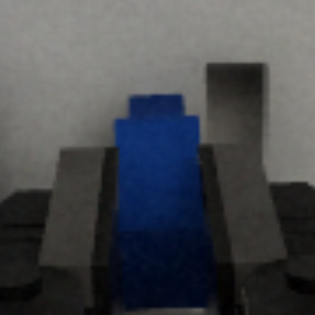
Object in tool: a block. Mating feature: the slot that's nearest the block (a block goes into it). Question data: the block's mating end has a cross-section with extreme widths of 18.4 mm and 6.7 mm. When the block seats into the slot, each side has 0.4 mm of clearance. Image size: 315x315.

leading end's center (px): (159, 163)
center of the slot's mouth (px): (237, 137)
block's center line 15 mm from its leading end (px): (162, 221)
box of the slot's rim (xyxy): [204, 63, 270, 208]
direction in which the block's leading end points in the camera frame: [0.08, -0.29, 0.95]
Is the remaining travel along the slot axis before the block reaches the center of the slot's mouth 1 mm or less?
yes
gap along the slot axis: 0.2 mm
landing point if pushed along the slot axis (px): (159, 163)
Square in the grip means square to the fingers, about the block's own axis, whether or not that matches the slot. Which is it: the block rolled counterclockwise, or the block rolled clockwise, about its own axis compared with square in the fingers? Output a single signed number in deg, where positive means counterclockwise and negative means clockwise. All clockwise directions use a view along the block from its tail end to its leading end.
0
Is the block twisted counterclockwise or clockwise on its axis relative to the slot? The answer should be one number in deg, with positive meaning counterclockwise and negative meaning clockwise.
1
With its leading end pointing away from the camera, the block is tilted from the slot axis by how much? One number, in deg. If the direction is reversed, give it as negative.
0
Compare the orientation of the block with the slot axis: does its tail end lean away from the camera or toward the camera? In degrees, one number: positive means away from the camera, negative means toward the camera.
0
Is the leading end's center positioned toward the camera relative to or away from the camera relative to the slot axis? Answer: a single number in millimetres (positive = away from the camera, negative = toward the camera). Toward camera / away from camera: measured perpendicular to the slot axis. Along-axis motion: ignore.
2.9
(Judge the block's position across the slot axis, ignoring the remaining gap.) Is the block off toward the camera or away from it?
away
